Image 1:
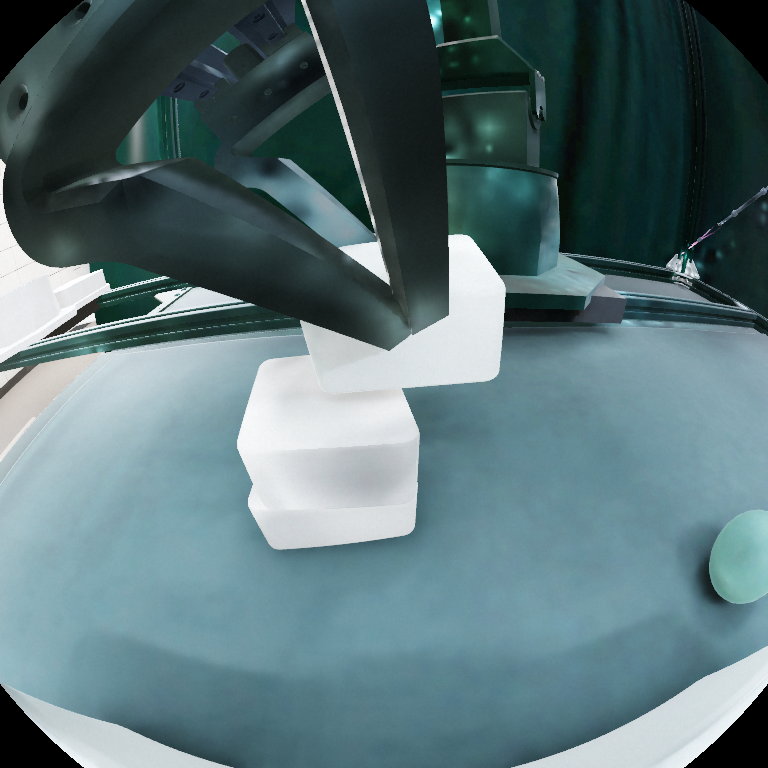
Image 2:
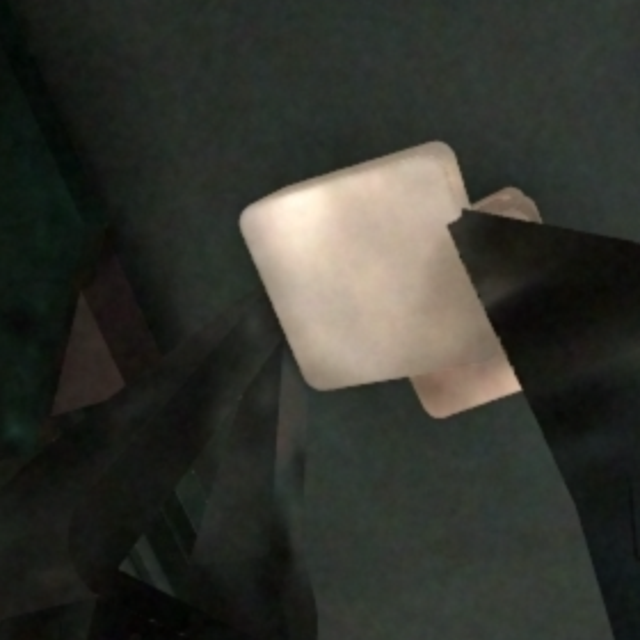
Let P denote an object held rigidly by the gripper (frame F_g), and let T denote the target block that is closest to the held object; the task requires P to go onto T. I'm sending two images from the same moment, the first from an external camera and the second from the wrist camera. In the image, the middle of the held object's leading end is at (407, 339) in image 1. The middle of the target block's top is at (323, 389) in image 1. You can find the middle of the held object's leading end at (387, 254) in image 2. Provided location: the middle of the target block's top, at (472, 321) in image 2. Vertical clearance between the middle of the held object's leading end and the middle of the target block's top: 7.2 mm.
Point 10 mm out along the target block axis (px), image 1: (317, 353)
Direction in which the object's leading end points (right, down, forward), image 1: [0.12, 0.77, 0.63]
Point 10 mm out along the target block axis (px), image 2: (465, 337)
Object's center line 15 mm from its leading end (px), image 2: (375, 275)
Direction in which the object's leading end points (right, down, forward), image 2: [0.16, -0.31, 0.94]
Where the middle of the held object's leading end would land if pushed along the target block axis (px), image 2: (396, 246)
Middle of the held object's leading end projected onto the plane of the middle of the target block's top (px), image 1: (407, 363)
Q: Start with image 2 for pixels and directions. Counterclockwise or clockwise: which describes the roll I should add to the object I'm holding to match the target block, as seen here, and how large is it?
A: Counterclockwise, 11°.
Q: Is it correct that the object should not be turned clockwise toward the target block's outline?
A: Yes
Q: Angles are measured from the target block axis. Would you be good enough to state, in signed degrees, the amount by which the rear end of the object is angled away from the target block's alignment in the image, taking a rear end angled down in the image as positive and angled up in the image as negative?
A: +3°
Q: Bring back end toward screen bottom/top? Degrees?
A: Toward screen top, 3°
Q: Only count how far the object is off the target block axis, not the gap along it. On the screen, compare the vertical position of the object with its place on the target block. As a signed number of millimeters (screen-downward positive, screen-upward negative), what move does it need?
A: +16.2 mm
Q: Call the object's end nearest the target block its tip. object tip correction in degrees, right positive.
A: 7
